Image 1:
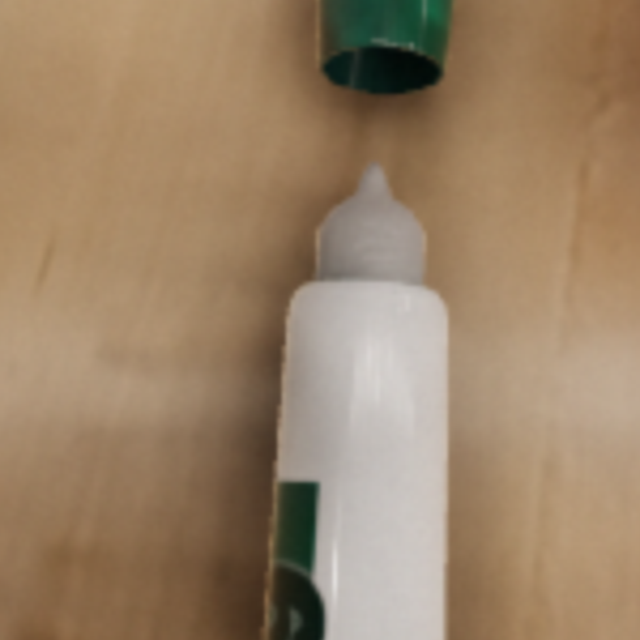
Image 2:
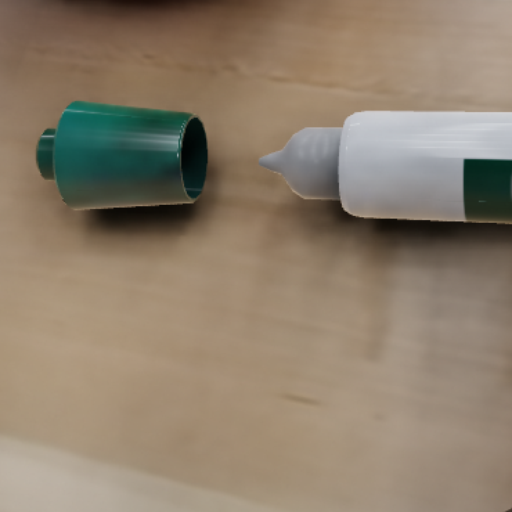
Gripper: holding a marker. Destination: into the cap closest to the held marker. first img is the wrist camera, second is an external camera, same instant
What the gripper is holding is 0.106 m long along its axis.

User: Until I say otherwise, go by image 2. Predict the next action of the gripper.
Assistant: It's lined up and straight, so push it straight in.
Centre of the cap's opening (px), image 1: (382, 71)
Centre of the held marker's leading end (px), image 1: (374, 163)
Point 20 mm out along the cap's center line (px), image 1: (374, 235)
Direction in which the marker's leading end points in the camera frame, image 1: [0.05, -0.93, 0.36]
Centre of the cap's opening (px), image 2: (194, 158)
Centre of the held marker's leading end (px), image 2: (259, 161)
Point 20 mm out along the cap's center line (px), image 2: (308, 160)
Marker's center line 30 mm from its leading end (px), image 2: (440, 166)
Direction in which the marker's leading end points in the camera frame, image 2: [-0.96, -0.03, 0.29]
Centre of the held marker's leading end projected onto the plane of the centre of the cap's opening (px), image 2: (194, 160)
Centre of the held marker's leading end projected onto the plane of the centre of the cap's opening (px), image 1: (378, 71)
